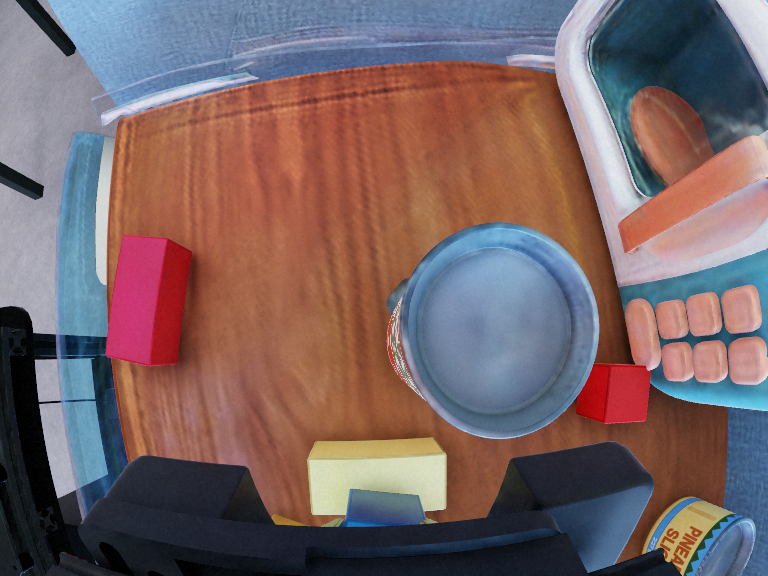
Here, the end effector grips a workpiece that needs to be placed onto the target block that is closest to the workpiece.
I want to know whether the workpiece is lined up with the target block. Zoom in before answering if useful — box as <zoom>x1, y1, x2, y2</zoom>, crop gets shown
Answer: <zoom>280, 336, 520, 576</zoom>
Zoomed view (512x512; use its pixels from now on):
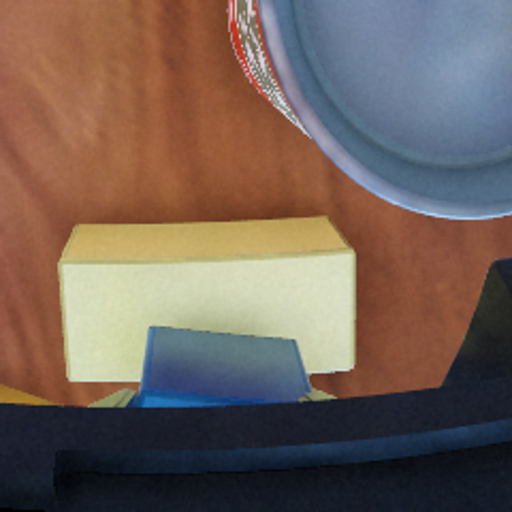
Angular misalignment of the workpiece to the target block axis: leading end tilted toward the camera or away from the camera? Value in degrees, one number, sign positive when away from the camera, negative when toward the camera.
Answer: -2
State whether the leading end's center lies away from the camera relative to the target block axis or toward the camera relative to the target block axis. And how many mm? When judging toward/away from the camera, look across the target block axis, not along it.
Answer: 13 mm away
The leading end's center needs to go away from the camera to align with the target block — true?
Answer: no
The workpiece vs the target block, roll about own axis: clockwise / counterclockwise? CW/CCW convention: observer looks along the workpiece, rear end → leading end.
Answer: clockwise
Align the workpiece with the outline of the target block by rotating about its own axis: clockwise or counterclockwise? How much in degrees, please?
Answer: 9° counterclockwise
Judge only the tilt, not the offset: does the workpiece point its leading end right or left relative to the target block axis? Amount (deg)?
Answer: 1° right
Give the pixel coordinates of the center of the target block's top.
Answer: (209, 321)
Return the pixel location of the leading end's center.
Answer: (214, 395)
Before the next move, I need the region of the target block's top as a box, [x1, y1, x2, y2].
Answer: [56, 247, 356, 383]
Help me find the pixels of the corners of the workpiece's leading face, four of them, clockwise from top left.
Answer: (148, 322), (298, 337), (275, 460), (132, 447)
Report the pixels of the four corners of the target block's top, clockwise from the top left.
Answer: (56, 258), (356, 247), (355, 371), (66, 383)
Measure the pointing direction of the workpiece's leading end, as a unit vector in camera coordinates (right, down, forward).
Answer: [-0.03, 0.09, 1.00]
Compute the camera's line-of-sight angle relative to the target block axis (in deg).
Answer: 22
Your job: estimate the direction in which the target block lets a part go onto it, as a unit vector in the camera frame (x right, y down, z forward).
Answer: [-0.05, 0.13, 0.99]
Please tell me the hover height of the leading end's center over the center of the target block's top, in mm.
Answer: 9
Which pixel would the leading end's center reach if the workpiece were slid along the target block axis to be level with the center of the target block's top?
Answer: (212, 378)
